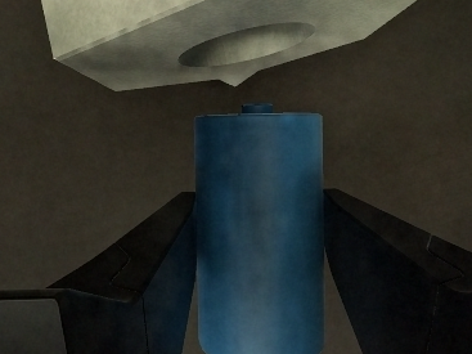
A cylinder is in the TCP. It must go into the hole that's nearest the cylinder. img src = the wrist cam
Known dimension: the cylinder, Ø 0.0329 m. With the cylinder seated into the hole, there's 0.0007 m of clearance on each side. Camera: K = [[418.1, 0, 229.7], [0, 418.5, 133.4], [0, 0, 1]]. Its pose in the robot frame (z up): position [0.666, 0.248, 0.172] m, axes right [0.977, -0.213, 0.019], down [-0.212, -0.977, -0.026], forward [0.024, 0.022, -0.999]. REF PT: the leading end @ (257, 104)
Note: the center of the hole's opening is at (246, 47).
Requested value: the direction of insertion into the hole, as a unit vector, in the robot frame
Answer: [0.00, 1.00, 0.00]
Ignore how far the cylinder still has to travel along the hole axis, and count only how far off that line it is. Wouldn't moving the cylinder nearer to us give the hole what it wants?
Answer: Yes
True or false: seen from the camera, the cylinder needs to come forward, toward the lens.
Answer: True
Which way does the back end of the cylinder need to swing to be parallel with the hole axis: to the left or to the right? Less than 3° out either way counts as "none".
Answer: Right
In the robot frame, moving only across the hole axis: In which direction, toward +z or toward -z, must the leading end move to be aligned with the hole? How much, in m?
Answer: +z, 0.0059 m
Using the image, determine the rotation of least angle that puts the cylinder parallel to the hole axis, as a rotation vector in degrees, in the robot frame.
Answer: [-3, 0, 11]
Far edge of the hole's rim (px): (248, 60)
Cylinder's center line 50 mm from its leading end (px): (260, 295)
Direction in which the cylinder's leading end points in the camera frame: [-0.02, -1.00, -0.02]
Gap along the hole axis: 0.0138 m
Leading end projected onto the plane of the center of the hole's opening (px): (245, 52)
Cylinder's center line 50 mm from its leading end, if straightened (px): (298, 293)
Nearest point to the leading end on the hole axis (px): (258, 102)
